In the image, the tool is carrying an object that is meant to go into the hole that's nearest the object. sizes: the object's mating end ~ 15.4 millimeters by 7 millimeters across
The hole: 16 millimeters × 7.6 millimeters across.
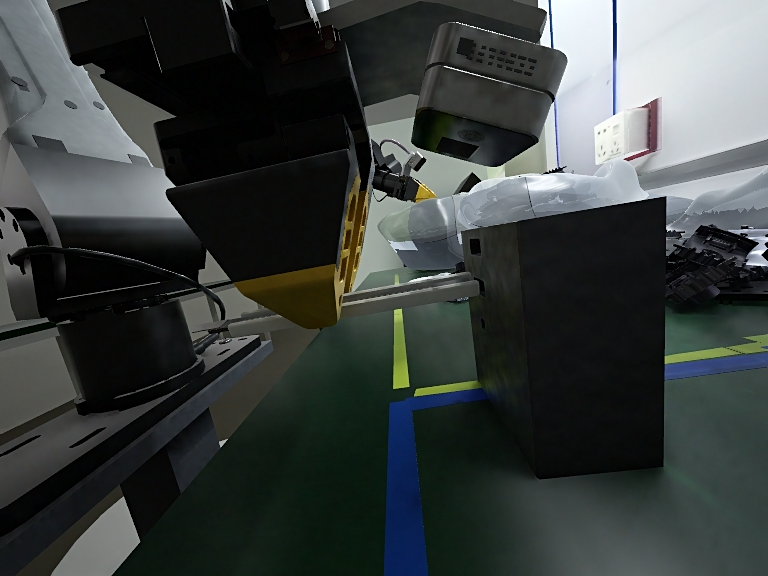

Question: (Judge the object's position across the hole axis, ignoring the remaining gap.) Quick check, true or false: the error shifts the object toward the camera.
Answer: True
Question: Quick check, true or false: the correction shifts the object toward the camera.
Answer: False
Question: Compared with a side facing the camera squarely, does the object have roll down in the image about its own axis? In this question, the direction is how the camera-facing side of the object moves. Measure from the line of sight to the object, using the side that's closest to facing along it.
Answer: yes
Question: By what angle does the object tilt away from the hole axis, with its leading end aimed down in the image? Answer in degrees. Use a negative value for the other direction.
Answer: -1
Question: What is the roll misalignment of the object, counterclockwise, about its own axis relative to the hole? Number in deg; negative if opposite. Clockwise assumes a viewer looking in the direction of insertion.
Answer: -12
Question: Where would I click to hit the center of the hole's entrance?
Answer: [479, 286]
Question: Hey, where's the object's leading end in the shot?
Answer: [475, 282]
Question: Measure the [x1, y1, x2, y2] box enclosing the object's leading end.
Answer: [469, 270, 481, 296]
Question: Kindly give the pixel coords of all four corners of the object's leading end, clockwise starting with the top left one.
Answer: [469, 270], [480, 281], [481, 296], [470, 283]
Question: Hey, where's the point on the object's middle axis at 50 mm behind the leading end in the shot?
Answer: [368, 301]
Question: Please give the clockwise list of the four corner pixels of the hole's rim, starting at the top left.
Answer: [473, 276], [483, 281], [485, 297], [474, 291]
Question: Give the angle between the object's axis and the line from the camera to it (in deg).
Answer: 76°
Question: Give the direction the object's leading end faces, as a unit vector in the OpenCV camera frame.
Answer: [0.98, -0.18, -0.08]
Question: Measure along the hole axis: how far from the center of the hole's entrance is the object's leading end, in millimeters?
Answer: 2.8 mm
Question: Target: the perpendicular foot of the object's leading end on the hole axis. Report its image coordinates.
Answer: [473, 287]
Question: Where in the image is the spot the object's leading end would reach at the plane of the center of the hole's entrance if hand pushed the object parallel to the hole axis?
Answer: [481, 281]
